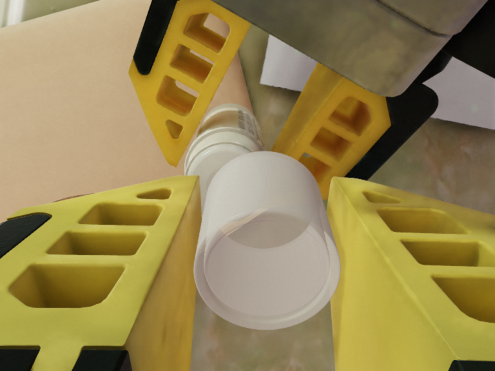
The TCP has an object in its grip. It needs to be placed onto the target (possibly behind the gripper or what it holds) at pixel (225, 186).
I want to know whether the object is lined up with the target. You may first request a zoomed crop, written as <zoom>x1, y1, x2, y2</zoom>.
<zoom>150, 90, 430, 370</zoom>
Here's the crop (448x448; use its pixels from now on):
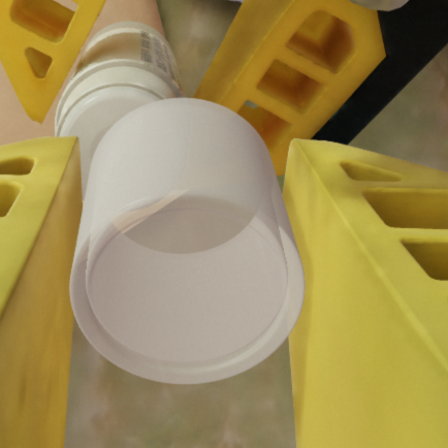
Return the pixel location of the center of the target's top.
[119, 154]
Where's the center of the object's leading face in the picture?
[181, 181]
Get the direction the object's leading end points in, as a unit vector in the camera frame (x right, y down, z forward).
[0.00, -0.44, 0.90]
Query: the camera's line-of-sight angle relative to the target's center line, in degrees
15
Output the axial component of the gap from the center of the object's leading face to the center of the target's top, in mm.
19
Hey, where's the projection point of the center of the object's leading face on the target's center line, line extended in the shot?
[114, 189]
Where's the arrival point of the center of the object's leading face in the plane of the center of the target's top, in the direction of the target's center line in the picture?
[177, 147]
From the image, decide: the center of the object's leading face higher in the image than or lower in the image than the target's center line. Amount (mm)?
1 mm higher
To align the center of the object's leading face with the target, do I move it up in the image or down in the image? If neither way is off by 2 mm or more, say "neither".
neither
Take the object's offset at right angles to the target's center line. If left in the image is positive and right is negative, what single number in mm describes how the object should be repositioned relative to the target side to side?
+9 mm
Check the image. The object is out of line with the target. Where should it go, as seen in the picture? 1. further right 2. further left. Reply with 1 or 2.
2
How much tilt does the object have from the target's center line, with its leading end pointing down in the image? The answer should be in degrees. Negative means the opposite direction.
-11
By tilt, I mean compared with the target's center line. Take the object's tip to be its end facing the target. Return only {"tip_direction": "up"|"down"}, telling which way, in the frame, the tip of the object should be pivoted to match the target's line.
{"tip_direction": "down"}
